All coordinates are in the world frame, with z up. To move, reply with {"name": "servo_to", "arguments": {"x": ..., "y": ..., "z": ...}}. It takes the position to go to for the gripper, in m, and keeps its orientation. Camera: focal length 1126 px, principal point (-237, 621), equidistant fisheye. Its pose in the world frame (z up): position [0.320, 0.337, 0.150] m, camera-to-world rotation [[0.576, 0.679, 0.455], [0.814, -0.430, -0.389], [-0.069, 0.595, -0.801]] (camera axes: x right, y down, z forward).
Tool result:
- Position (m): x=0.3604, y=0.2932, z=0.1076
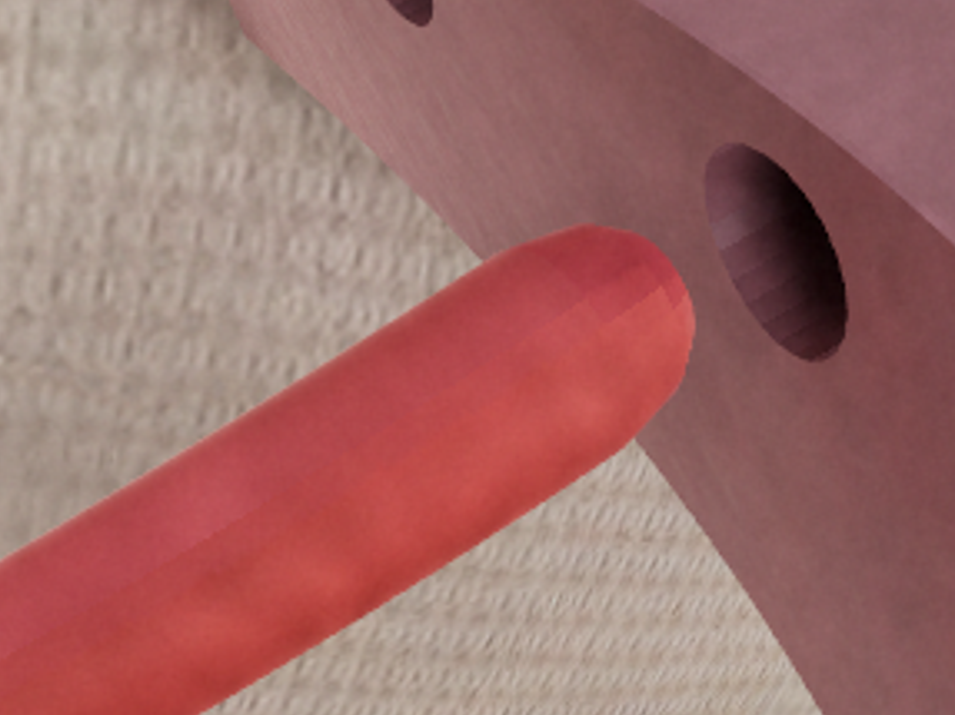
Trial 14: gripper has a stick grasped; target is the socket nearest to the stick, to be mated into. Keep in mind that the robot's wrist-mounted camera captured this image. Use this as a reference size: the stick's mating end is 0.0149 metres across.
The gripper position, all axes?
x=0.3604, y=0.2932, z=0.1076
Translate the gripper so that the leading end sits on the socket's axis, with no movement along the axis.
{"name": "servo_to", "arguments": {"x": 0.3603, "y": 0.2932, "z": 0.1107}}
